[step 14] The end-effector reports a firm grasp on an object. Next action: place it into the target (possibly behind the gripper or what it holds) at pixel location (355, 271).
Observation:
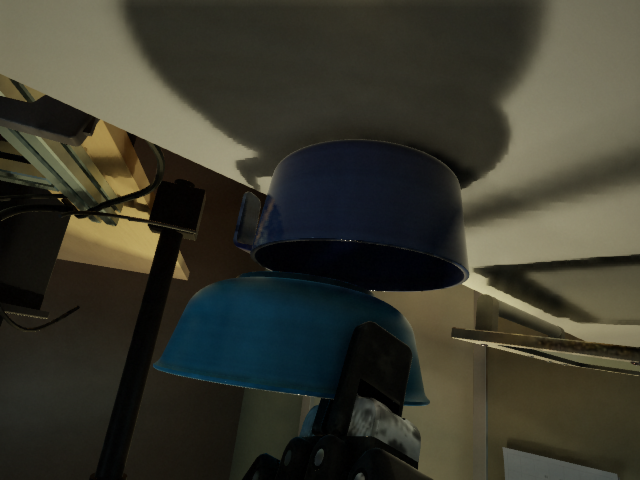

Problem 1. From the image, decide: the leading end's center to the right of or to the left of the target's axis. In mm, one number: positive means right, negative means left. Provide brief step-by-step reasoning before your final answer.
Leading end at (305,289), target at (355,271)
Gap along the axis ≈ 13.5 mm
Pushed straight in, it lands at (309,262)
Its miss has a component of 47.2 px left
Scale that way ≈ 2.0 px/mm
Offset = 47.2 / 2.0 = 23.6 mm
Final answer: -23.6
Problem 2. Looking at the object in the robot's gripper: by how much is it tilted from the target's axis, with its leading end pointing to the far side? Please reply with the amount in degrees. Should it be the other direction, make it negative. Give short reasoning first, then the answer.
If it were straight, the object would be seen about 81° from end-on
It's seen about 79° from end-on
Its tail end leans 81 - 79 = 2° to the near side, so its leading end points to the far side
Final answer: 2
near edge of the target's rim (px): (367,243)
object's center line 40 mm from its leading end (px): (293,377)
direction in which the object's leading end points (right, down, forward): [0.13, -0.94, 0.32]
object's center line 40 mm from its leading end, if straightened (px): (294,377)
